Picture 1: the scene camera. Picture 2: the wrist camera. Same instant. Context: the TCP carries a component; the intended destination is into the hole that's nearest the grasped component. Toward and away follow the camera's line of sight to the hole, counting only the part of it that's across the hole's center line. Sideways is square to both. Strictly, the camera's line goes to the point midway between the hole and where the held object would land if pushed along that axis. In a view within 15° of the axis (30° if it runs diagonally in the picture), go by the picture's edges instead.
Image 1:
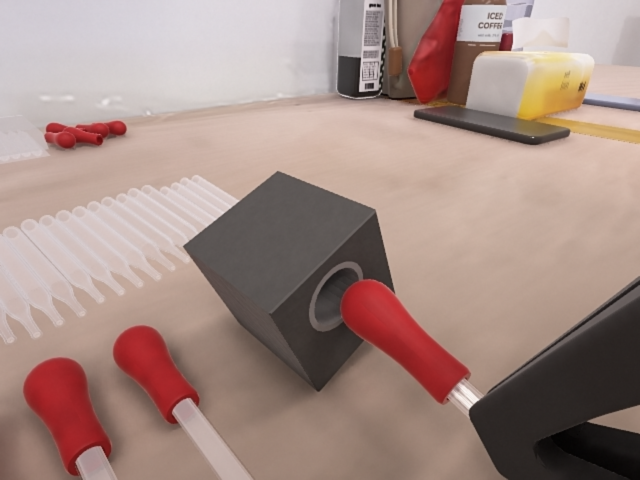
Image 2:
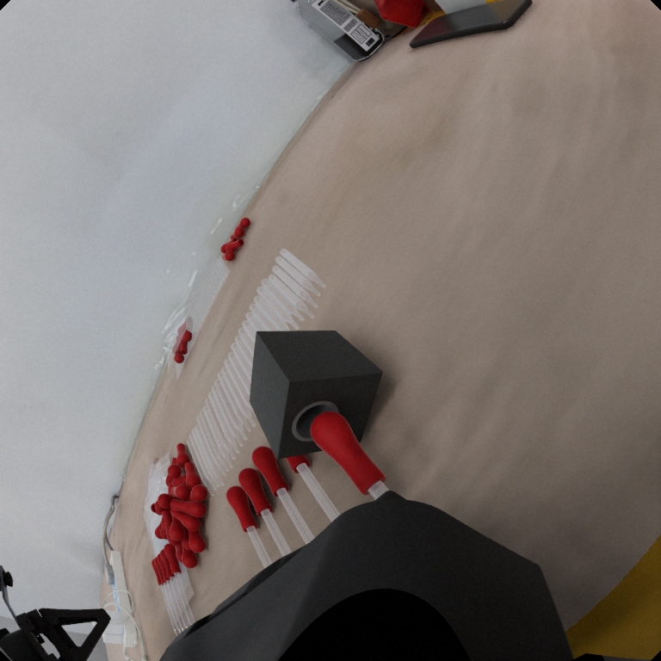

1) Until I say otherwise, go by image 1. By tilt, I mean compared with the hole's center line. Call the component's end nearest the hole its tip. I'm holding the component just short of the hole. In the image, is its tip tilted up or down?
Up
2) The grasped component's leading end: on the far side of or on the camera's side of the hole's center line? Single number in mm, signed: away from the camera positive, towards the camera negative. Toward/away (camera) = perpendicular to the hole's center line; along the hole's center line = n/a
+2
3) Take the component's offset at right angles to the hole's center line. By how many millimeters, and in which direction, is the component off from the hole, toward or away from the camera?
2 mm away from the camera
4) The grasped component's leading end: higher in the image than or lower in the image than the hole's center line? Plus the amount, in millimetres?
higher, 3 mm
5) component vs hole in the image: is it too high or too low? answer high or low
high
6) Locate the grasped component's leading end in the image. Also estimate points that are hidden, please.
(350, 290)
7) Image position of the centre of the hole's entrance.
(337, 296)
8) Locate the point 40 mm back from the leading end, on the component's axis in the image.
(465, 396)
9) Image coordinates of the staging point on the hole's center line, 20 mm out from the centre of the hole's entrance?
(394, 332)
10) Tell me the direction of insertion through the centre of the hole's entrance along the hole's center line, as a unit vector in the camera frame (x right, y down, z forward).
[-0.69, -0.35, 0.63]
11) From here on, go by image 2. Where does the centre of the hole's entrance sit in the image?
(315, 422)
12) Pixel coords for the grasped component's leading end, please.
(319, 417)
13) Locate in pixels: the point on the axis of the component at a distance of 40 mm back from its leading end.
(379, 491)
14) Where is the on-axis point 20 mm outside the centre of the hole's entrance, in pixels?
(338, 453)
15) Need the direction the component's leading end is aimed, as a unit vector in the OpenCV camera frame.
[-0.54, -0.52, 0.66]
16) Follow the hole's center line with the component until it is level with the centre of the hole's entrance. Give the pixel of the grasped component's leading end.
(318, 415)
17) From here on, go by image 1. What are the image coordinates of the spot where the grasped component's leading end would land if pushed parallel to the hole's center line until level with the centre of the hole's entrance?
(346, 288)
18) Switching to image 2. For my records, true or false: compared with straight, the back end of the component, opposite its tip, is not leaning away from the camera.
False
